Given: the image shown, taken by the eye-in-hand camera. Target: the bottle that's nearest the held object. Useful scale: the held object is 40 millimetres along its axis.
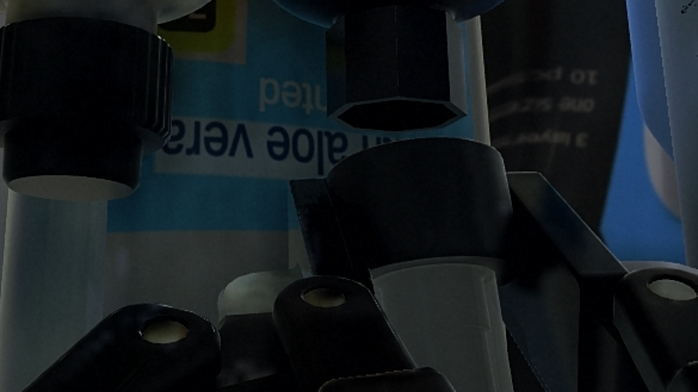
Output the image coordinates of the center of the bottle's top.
(396, 116)
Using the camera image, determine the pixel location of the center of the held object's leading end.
(412, 169)
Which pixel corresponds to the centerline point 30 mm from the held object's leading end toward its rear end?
(445, 373)
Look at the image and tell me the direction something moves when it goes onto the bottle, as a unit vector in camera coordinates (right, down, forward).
[0.03, -0.95, 0.32]
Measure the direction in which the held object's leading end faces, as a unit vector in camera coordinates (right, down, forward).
[-0.04, -0.89, 0.46]
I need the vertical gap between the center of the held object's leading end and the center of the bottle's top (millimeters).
8.2 mm
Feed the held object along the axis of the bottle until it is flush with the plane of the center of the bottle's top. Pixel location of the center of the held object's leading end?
(410, 116)
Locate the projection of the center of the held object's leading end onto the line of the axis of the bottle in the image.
(398, 169)
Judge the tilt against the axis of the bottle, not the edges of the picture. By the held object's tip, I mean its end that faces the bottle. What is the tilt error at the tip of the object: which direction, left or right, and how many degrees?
Left, 6°
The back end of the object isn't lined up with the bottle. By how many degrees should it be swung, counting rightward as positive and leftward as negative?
-6°
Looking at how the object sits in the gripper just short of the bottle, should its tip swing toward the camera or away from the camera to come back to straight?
Its tip should swing 8° toward the camera.
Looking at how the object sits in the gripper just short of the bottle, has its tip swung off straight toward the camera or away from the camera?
Its tip has swung 8° away from the camera.
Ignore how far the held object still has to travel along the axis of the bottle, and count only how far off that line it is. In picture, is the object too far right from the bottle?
Yes
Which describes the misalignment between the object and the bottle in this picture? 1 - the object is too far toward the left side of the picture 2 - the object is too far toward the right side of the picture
2
